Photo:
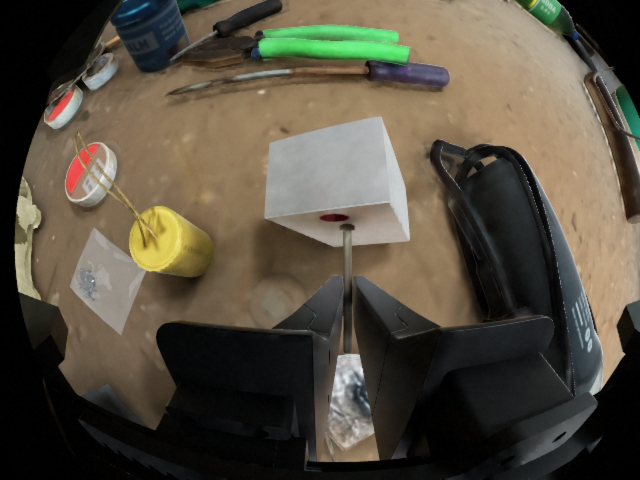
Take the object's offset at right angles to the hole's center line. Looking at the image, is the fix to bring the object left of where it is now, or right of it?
The fix is to bring it left.

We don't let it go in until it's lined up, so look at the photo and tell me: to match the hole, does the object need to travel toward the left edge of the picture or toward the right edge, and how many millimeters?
Toward the left edge, 5 mm

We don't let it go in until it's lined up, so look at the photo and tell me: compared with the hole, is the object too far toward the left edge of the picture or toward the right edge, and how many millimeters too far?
Toward the right edge, 5 mm

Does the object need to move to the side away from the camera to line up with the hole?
No

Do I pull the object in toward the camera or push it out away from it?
Pull it in toward the camera, 4 mm.

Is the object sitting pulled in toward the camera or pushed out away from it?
Pushed out away from the camera, 4 mm.
